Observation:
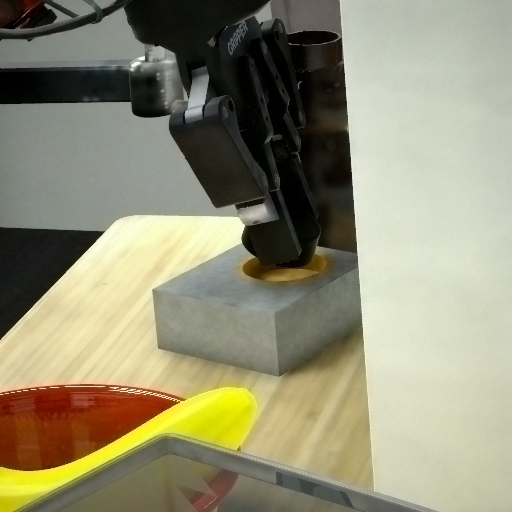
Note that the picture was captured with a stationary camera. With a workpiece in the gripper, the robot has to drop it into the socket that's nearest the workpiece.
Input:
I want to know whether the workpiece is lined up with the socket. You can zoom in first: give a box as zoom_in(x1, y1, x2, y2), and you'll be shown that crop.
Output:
zoom_in(200, 200, 370, 370)
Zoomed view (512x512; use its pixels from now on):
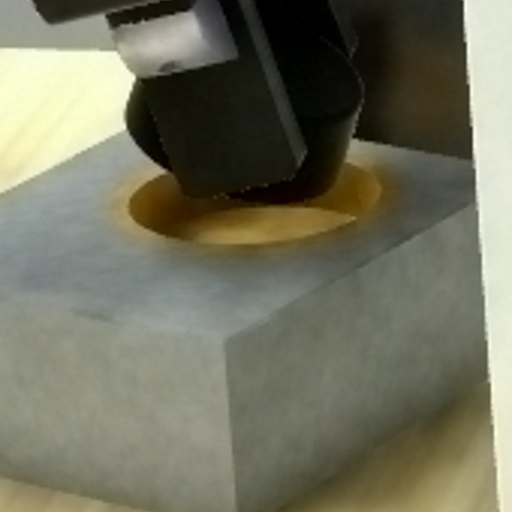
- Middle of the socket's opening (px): (254, 197)
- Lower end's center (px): (232, 142)
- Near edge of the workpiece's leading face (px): (229, 199)
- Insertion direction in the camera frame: [0.07, 0.94, 0.34]
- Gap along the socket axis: 10 mm
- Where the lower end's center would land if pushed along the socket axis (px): (236, 199)
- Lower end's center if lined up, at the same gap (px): (250, 141)
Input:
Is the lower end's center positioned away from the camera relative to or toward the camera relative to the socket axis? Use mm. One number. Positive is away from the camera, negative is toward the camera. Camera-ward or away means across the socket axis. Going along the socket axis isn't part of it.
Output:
0
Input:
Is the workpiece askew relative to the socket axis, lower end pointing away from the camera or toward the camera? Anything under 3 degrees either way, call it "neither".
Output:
Away
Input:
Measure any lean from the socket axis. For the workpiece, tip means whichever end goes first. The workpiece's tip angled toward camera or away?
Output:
away
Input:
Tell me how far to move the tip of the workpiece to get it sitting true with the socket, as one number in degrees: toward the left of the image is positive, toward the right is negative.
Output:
-19°
